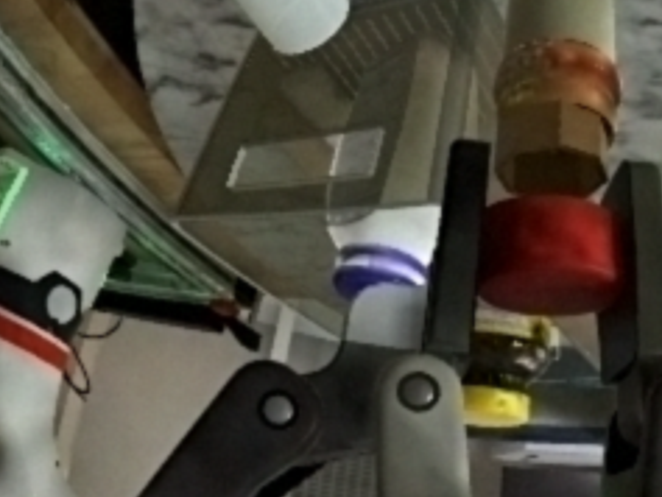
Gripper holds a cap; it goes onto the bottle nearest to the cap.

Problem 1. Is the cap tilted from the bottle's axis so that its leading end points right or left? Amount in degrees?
Right, 0.8 deg
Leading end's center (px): (546, 227)
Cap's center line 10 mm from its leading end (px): (543, 278)
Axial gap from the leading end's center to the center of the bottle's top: 9.4 mm
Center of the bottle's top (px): (550, 175)
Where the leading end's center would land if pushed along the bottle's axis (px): (548, 183)
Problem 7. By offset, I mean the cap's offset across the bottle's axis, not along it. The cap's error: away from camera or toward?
Away from the camera.
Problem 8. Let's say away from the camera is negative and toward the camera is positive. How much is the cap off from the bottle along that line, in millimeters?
-2.7 mm
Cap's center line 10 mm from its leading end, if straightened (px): (544, 278)
